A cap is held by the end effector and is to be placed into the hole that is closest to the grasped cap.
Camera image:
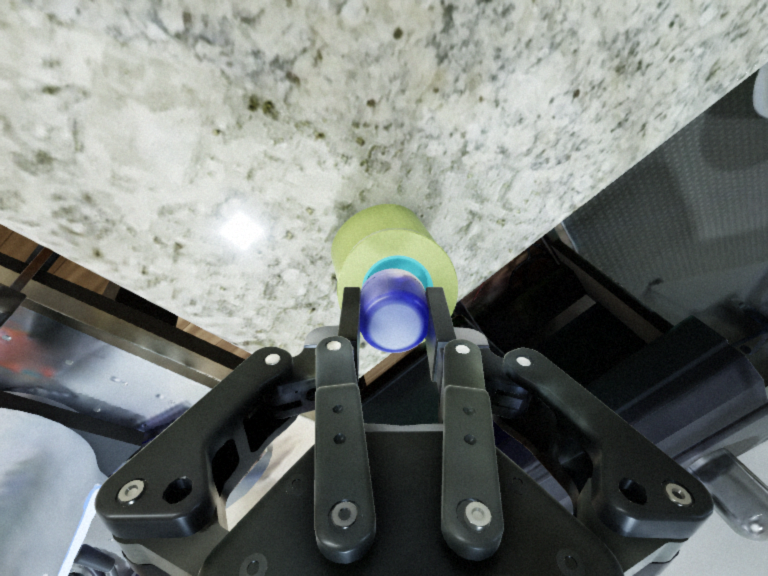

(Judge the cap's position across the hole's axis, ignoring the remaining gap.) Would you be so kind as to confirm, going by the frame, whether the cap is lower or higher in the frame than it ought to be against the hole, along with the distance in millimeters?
Higher, 3 mm

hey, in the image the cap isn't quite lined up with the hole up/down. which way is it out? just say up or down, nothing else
up

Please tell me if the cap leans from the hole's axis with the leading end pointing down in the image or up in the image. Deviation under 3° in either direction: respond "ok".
Up

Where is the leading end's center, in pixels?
[392, 299]

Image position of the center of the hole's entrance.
[397, 291]

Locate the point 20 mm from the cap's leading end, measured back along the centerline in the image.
[394, 321]

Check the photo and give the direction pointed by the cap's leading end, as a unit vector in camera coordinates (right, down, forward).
[-0.03, -0.44, 0.90]

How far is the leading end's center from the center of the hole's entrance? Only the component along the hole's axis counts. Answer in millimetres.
Unclear from nearly end-on: roughly 22 to 44 mm. A side view would settle it.

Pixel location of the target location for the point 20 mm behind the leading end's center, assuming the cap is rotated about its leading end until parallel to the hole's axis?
[393, 311]

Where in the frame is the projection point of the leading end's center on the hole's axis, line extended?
[400, 305]

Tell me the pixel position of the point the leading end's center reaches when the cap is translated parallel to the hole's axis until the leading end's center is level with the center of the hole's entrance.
[391, 285]

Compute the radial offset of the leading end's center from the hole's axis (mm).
5 mm
